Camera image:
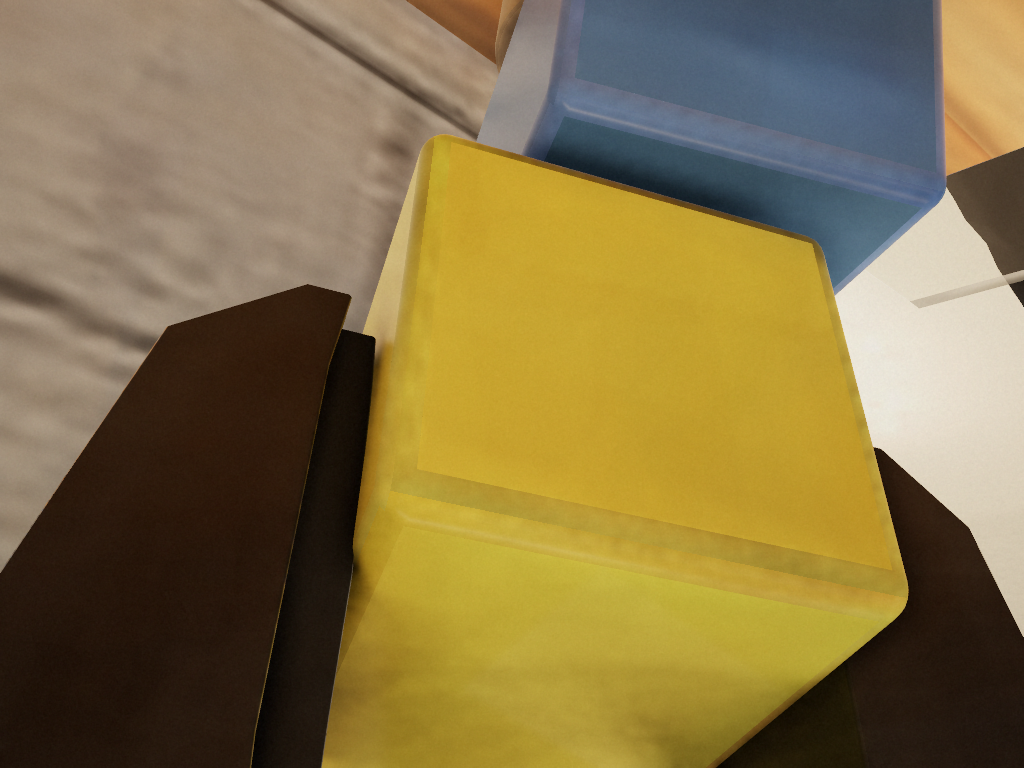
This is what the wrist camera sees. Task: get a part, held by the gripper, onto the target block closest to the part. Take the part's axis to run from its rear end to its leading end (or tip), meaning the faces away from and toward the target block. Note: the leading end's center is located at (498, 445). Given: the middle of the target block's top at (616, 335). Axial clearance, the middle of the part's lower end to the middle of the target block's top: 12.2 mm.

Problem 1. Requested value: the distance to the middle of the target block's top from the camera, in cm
9.8 cm
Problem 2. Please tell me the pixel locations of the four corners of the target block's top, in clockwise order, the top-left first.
(553, 93), (960, 203), (651, 465), (411, 414)
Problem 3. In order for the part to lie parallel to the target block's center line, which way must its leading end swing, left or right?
right
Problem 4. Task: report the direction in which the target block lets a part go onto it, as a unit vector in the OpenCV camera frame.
[0.13, -0.91, 0.40]
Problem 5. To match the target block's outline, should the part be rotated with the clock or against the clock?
against
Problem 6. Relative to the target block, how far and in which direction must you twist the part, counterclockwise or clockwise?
Twist it 3° counterclockwise.
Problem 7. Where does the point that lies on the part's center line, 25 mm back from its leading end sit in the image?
(485, 729)
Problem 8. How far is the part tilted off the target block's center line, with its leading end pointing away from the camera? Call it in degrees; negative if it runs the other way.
18
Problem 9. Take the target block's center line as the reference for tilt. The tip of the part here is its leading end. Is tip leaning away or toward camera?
away
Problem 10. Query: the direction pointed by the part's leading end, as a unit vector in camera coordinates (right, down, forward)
[0.03, -0.75, 0.66]
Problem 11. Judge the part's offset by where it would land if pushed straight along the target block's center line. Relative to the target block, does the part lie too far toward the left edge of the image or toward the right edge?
It lies too far toward the left edge.
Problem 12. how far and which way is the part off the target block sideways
9.0 mm left
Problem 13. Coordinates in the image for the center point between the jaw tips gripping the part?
(552, 447)
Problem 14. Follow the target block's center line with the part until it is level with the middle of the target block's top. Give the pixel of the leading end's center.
(517, 317)
